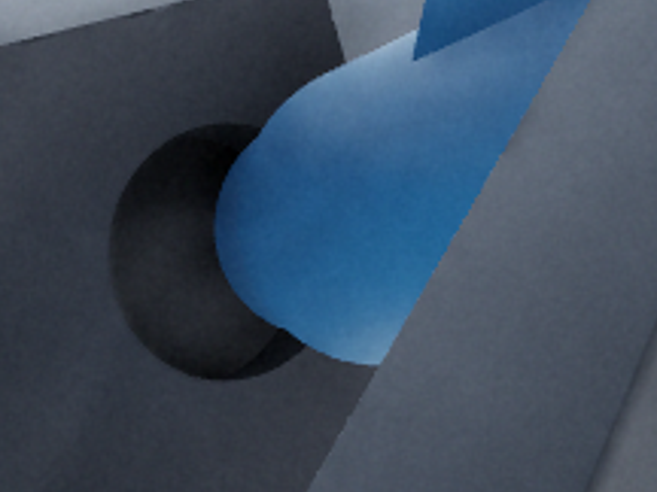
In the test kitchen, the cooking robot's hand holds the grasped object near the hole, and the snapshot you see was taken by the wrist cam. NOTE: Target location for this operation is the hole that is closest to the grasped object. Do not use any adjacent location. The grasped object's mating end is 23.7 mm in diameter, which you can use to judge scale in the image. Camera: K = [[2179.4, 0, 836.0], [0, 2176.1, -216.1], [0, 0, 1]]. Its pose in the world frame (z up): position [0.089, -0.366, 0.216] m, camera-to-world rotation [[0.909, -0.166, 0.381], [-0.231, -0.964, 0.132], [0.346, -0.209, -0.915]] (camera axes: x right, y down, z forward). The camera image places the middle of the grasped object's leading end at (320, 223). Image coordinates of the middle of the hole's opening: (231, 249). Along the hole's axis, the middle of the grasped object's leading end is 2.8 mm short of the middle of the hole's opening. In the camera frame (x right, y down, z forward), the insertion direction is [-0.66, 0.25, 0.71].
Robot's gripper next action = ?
Swing the grasped object's tail end 12° away from the camera, pivoting on its leading end. Move the grasped object 9.0 mm toward the camera. Then guide it straight in.
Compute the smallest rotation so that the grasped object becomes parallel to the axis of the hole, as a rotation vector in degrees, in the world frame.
[0, 12, 0]
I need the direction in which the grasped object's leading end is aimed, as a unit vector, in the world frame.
[-0.17, 0.00, -0.99]
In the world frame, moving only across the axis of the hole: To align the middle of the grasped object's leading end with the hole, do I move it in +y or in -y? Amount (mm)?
0.4 mm -y
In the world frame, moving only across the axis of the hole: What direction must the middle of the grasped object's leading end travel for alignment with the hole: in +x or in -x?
-x
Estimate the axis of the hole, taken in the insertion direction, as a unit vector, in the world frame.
[-0.37, 0.00, -0.93]
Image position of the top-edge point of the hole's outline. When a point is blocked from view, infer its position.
(208, 124)
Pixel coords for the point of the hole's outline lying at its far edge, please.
(342, 224)
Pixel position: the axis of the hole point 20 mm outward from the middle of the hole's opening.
(325, 228)
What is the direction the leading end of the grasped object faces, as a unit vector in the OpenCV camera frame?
[-0.49, 0.23, 0.84]
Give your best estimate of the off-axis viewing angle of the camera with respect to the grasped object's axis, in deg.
17
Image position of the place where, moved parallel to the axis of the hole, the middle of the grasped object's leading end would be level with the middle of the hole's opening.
(307, 226)
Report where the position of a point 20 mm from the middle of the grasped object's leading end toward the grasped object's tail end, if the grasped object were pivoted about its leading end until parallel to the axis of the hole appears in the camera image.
(419, 201)
